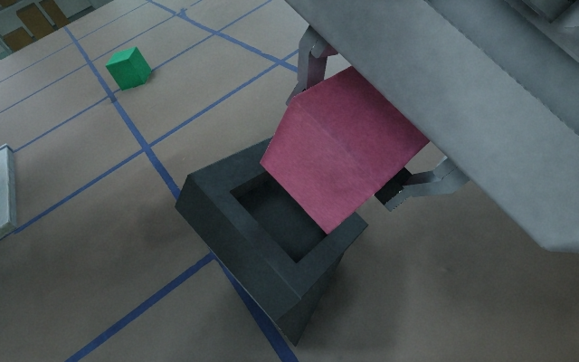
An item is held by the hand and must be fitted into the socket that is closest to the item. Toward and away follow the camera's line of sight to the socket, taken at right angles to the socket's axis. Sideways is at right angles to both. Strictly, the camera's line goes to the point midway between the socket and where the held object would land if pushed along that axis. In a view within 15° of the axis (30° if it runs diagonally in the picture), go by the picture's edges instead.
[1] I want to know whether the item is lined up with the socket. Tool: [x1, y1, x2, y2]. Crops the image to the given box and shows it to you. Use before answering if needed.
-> [150, 62, 450, 362]
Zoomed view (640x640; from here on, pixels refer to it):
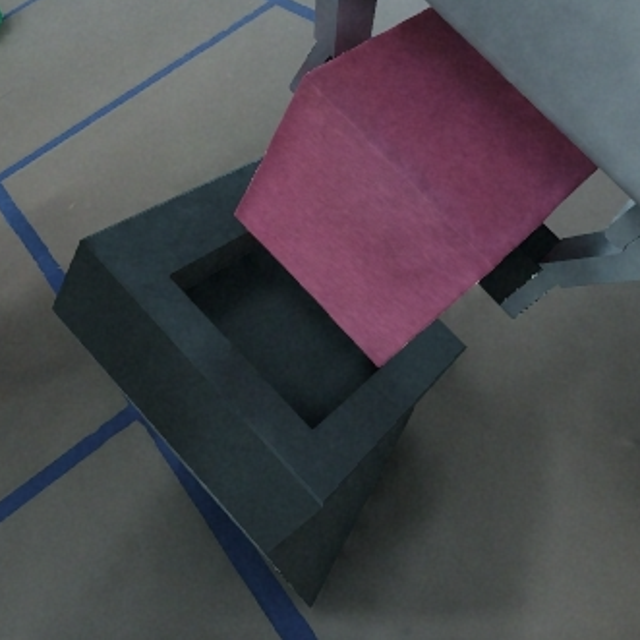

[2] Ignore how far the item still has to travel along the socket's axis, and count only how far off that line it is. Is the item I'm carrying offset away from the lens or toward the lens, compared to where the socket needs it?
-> It's offset away from the lens.
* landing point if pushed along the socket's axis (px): (316, 306)
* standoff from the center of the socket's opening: 34.5 mm
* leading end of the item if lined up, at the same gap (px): (355, 240)
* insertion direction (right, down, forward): [-0.45, 0.60, 0.66]

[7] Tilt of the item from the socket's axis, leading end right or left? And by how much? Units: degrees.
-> right, 1°
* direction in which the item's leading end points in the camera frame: [-0.32, 0.49, 0.81]

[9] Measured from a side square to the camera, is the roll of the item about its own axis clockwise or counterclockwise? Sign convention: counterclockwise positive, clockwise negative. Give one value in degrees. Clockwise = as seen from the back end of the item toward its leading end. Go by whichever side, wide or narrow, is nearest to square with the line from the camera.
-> -10
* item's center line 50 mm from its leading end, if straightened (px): (472, 116)
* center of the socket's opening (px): (301, 306)

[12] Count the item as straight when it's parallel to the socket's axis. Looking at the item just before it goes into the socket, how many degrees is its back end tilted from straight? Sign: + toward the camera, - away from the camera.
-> +13°
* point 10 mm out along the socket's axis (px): (316, 288)
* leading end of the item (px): (370, 240)
